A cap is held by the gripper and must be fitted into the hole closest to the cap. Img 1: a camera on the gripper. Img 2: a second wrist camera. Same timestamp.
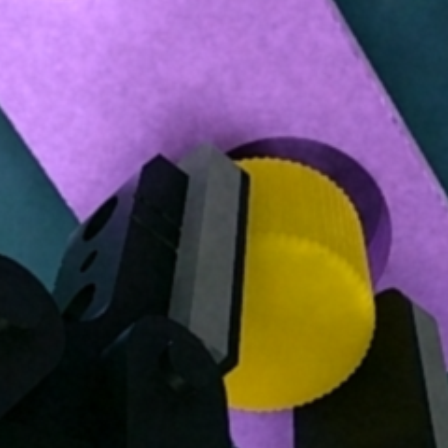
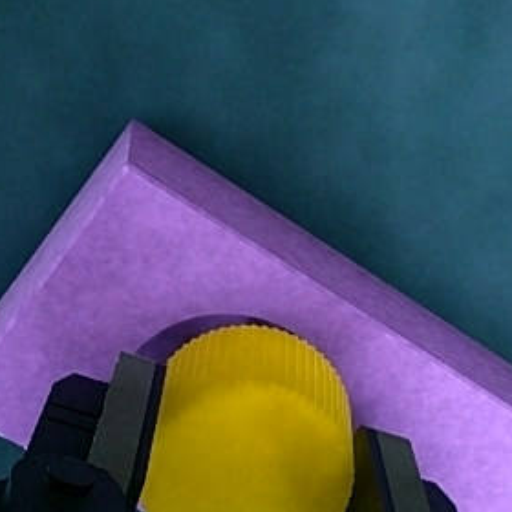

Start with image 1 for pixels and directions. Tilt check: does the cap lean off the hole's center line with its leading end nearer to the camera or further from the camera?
Nearer
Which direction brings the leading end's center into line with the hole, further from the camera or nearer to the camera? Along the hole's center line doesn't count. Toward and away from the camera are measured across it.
Further
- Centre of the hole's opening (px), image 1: (283, 238)
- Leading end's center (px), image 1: (260, 243)
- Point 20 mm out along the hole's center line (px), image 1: (290, 311)
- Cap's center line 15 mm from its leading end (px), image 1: (263, 312)
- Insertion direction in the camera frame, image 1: [-0.05, -0.26, 0.96]
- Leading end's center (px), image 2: (248, 417)
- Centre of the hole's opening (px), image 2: (224, 408)
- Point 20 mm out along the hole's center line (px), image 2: (226, 493)
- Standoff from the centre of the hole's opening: 0.3 cm
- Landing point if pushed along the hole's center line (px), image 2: (248, 404)
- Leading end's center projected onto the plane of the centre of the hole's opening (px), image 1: (260, 232)
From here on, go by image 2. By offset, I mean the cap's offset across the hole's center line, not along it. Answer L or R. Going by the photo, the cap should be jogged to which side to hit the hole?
L
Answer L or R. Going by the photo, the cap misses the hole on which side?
R
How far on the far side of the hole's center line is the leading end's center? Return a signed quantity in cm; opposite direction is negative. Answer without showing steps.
0.0
